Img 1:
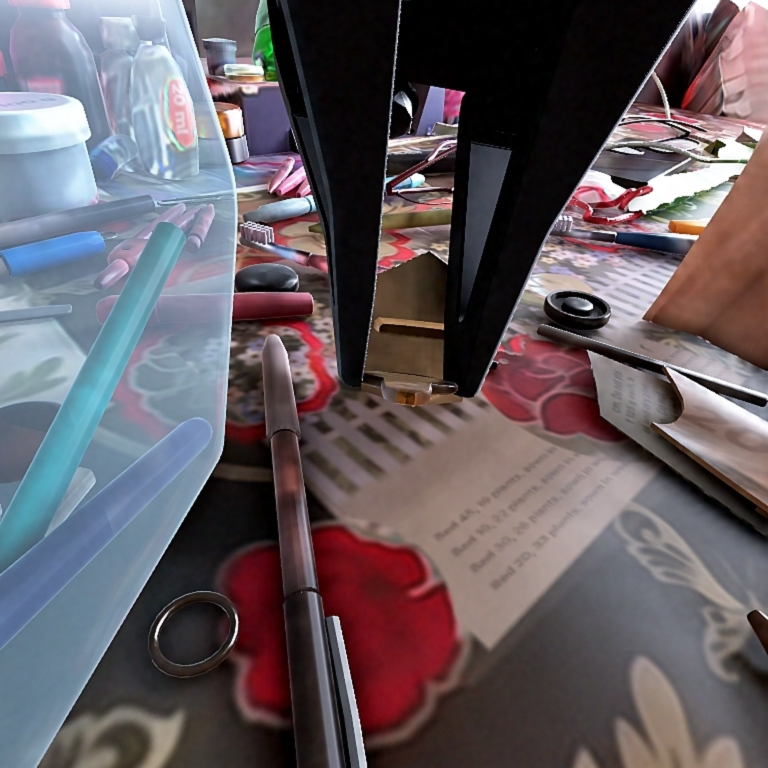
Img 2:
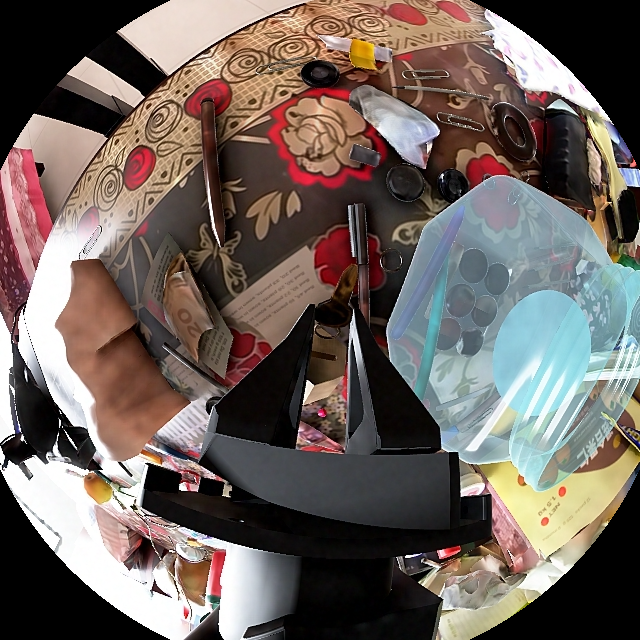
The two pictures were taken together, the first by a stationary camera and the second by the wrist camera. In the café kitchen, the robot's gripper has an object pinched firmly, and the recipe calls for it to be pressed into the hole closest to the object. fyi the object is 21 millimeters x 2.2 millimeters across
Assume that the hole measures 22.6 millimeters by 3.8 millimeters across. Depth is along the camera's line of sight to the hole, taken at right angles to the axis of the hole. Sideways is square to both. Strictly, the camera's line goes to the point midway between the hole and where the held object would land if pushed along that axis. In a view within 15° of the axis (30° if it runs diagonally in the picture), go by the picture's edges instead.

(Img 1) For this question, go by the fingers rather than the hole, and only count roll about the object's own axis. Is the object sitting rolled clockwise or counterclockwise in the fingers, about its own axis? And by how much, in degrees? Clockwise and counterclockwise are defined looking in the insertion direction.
clockwise, 1°
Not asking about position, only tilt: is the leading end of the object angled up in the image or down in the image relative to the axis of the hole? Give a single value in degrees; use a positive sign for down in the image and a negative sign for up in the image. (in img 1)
-1
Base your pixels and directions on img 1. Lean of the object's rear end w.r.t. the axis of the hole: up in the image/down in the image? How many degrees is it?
down, 1°
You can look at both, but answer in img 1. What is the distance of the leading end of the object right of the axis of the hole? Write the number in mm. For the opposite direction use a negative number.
-3.4
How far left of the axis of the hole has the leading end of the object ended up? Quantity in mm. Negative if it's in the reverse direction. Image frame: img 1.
3.4
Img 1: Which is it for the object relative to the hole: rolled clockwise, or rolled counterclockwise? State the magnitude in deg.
clockwise, 1°
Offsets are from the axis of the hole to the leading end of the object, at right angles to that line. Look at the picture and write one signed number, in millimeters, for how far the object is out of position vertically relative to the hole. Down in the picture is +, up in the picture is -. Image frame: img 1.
+11.2 mm
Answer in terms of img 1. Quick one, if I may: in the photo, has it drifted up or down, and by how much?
Down, 11.2 mm
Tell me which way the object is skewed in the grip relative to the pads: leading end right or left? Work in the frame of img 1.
right
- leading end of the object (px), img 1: [406, 376]
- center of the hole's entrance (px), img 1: [420, 329]
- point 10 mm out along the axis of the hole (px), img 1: [421, 326]
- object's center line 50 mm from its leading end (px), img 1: [406, 394]
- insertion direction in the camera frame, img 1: [0.05, -0.04, 1.00]
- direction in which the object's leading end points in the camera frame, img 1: [0.04, -0.07, 1.00]
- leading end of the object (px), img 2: [323, 338]
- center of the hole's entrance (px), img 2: [318, 354]
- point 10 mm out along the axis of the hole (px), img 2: [322, 345]
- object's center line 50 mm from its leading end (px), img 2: [350, 274]
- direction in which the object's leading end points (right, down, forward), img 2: [-0.22, 0.60, 0.77]
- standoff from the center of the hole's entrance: 0.5 mm
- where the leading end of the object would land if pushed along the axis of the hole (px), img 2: [323, 338]
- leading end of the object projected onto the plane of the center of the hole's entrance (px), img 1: [406, 376]
